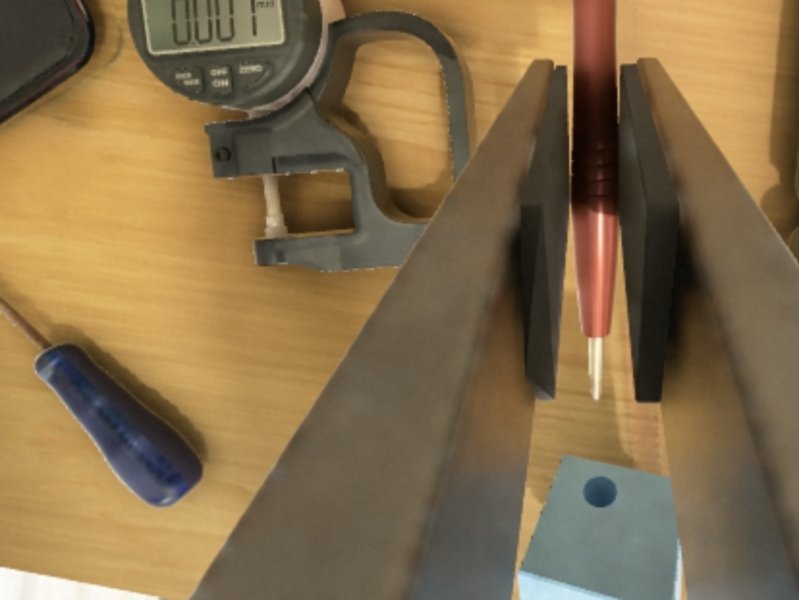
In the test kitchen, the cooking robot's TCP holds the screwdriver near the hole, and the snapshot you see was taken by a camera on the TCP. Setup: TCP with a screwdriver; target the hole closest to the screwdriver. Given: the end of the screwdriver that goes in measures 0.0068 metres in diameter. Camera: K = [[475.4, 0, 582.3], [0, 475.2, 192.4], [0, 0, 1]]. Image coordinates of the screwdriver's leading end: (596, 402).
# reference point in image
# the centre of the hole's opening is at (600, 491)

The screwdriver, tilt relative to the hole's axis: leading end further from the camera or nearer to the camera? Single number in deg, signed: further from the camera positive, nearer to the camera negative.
-1
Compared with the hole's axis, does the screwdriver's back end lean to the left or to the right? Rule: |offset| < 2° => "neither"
neither
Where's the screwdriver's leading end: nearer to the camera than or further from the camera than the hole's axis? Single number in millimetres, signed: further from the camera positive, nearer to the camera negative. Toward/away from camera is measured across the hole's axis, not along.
-3
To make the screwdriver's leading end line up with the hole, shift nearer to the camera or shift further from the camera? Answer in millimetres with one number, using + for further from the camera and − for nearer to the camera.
3
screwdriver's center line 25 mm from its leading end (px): (596, 307)
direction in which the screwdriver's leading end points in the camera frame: [0.01, 0.96, 0.29]
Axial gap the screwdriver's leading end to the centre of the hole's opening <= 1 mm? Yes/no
no
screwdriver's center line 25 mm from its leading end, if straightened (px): (593, 309)
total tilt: 2°
